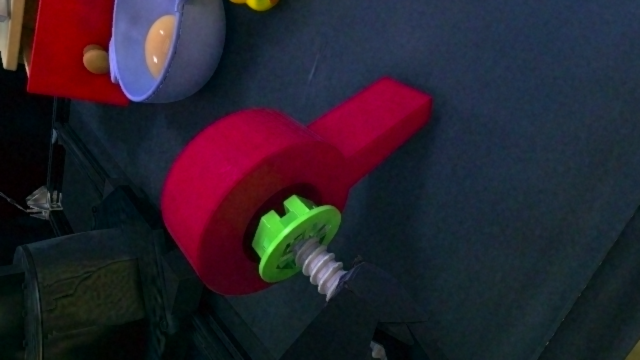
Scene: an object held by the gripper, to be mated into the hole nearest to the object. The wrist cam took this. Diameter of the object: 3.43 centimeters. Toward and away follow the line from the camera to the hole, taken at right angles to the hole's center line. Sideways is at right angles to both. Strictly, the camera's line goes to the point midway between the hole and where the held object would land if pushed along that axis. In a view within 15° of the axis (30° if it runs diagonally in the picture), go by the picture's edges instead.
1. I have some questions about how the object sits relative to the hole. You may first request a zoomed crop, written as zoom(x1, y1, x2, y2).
zoom(180, 120, 410, 350)
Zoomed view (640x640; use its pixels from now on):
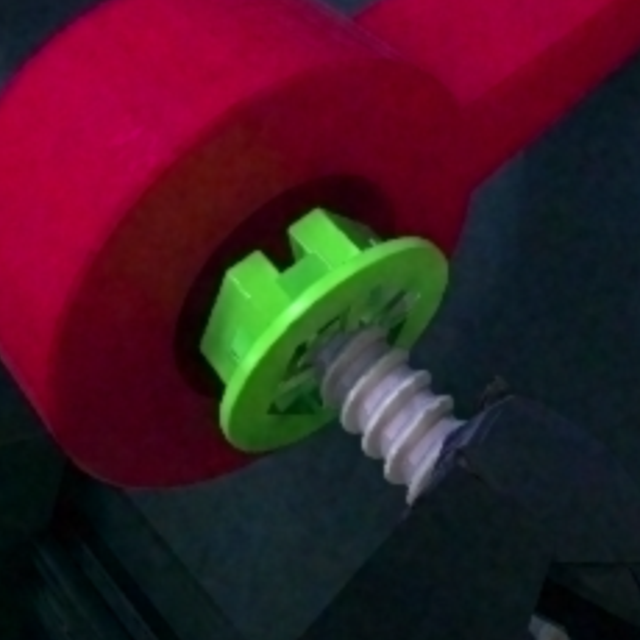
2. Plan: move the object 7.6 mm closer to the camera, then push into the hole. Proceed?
Not yet. That move goes the wrong way. Swing the object's back end 4 degrees up in the image and 8 degrees closer to the camera, pivoting on its leading end. Move the object 7.6 mm farther from the camera. Then push it straight in.
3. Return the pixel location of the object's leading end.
(284,283)
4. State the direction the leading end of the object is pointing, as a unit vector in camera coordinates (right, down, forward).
[-0.64, -0.62, 0.46]
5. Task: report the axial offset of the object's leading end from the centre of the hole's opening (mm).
3.2
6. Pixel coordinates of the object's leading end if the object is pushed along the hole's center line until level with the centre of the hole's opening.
(269,268)
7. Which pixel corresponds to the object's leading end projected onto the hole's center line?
(307,304)
